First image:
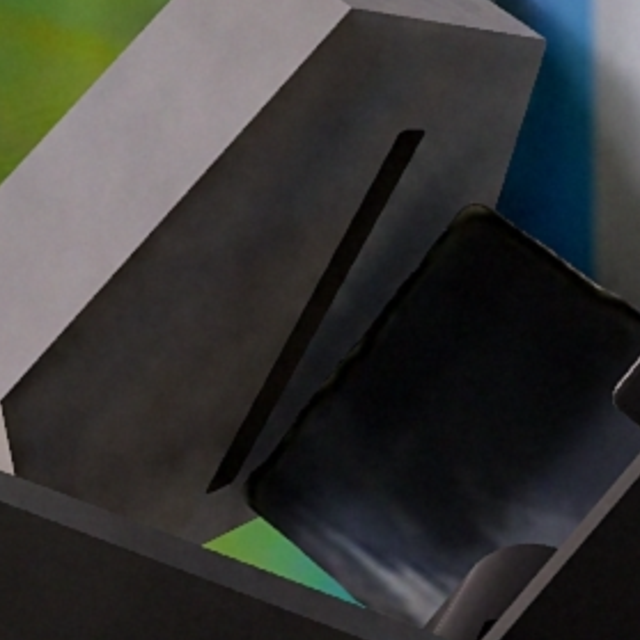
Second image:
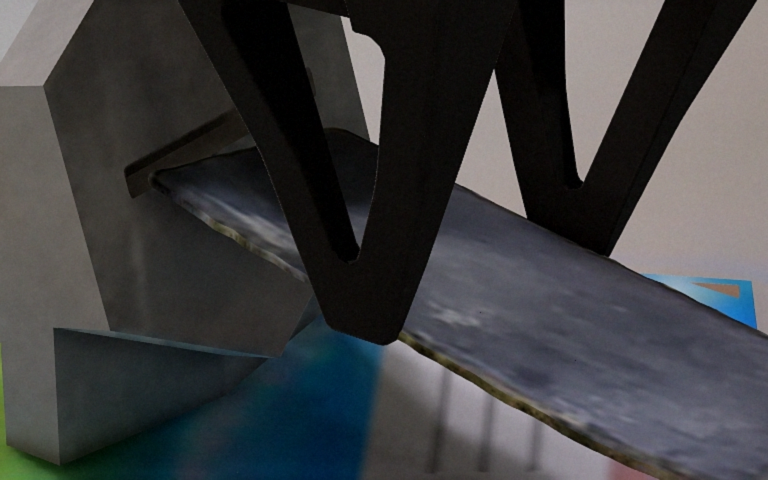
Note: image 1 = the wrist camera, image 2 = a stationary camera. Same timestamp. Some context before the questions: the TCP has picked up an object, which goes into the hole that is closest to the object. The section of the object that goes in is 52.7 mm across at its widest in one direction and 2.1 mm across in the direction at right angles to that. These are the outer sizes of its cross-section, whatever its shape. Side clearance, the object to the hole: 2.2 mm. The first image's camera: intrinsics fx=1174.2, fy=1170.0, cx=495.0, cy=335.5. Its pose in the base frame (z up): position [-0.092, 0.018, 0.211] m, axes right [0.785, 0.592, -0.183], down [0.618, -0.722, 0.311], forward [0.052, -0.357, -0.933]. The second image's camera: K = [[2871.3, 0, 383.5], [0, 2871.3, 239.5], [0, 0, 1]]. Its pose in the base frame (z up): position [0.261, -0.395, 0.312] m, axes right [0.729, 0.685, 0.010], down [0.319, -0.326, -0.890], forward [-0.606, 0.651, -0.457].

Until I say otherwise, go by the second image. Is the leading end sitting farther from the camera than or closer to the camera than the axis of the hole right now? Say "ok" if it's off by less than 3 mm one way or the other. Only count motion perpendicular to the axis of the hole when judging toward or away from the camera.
ok

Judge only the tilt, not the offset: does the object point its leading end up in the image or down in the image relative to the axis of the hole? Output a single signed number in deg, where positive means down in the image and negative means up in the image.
-21

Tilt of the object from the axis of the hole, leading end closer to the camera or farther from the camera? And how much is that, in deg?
0°

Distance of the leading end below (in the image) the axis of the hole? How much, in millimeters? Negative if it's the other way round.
4.1

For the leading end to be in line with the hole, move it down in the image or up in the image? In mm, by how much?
Up, 4.1 mm

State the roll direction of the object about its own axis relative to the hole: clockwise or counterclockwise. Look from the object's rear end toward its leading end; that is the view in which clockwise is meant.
Clockwise

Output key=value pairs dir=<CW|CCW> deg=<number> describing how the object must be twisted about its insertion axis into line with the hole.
dir=CCW deg=9

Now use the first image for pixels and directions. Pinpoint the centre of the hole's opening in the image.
(309, 322)

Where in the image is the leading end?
(344, 349)

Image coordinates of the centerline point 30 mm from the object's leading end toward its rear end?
(529, 485)

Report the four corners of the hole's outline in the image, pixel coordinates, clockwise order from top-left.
(401, 129), (427, 128), (232, 483), (202, 496)

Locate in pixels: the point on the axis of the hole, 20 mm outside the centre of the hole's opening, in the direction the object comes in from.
(428, 419)

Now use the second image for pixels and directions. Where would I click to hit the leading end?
(239, 151)

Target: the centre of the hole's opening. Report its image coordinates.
(223, 130)

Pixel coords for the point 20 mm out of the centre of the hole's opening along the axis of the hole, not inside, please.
(301, 129)

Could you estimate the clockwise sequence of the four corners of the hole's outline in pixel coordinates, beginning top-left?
(122, 167), (309, 65), (317, 96), (131, 200)

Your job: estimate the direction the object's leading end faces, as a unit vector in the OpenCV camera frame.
[-0.72, -0.38, 0.57]

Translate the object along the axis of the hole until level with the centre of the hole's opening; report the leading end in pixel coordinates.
(222, 151)

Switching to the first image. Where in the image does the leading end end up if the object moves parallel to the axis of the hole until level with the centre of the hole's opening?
(318, 329)
